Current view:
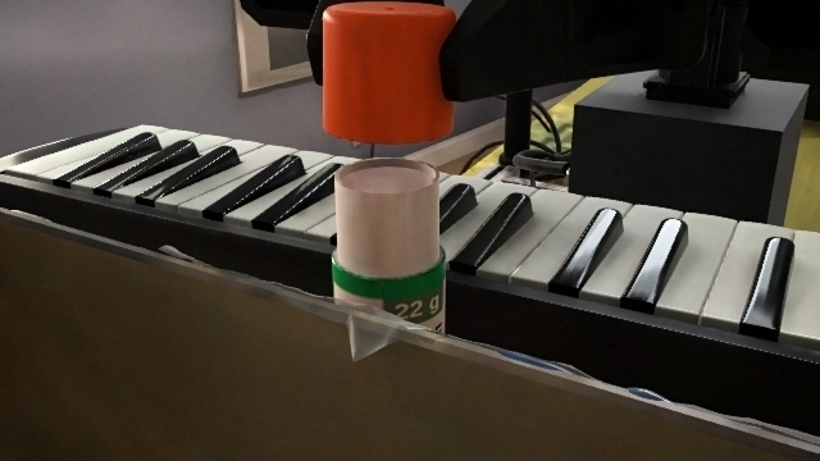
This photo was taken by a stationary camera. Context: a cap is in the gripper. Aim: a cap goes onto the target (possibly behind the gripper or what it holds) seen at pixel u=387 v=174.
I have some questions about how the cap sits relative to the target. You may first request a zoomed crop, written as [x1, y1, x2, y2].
[160, 0, 560, 400]
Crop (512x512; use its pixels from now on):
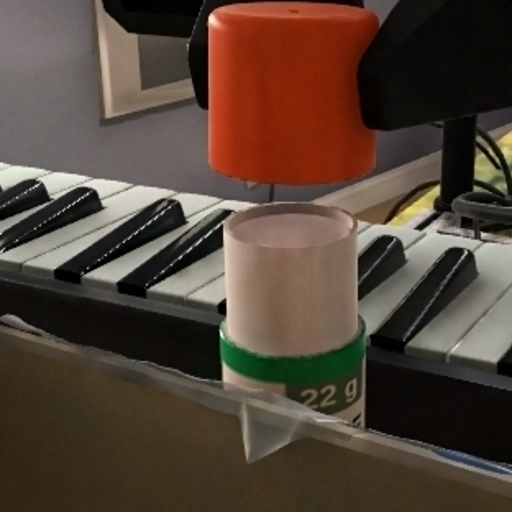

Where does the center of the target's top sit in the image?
(290,223)

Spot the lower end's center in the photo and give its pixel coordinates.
(292,163)

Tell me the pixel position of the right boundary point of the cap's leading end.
(375,164)

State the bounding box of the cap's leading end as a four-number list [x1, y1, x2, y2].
[209, 145, 375, 185]

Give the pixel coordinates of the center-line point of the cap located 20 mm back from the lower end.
(293,32)

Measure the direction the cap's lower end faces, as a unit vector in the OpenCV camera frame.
[-0.02, 0.94, 0.35]

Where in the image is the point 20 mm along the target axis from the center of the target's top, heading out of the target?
(288,107)

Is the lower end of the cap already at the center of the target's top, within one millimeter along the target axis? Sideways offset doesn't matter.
no

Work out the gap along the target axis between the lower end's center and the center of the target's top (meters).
0.014 m

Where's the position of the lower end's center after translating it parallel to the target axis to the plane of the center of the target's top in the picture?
(294,245)

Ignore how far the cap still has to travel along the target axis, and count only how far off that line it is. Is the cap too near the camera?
Yes

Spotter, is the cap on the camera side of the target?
Yes

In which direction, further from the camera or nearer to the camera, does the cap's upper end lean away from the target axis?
further
